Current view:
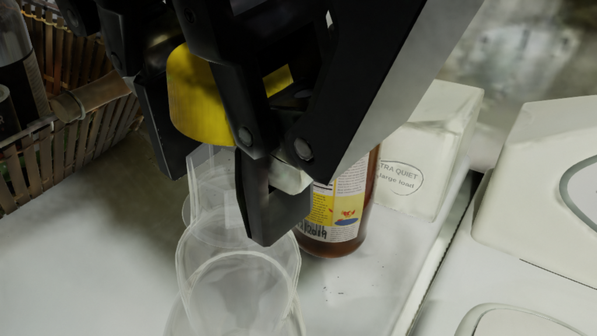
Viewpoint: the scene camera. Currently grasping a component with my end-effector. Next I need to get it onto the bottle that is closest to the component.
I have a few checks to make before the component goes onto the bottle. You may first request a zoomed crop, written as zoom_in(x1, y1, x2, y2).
zoom_in(120, 40, 330, 250)
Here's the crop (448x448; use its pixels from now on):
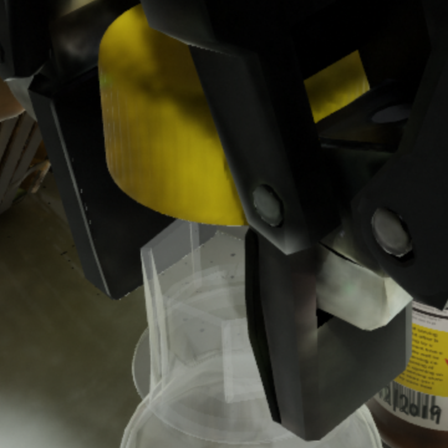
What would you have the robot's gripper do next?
Move the component 4.5 mm closer to the camera. Then guide it straight on.
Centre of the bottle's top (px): (246, 258)
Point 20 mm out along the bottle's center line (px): (242, 131)
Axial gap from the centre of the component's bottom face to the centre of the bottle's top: 14.1 mm
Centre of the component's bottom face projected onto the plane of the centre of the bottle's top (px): (243, 239)
